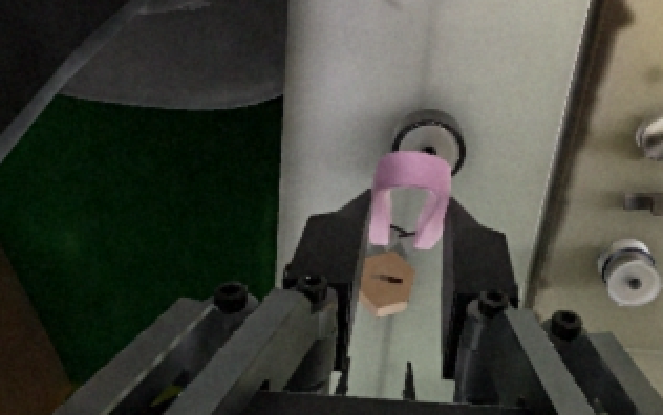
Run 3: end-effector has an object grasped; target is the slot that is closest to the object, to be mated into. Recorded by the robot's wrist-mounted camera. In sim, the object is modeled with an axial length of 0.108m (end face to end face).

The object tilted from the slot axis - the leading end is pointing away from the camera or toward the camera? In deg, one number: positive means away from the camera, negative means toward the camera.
11
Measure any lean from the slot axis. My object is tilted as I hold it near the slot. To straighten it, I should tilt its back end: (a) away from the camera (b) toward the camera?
a
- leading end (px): (398, 252)
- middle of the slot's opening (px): (386, 278)
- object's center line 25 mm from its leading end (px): (401, 239)
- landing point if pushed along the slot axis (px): (392, 280)
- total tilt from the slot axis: 11°
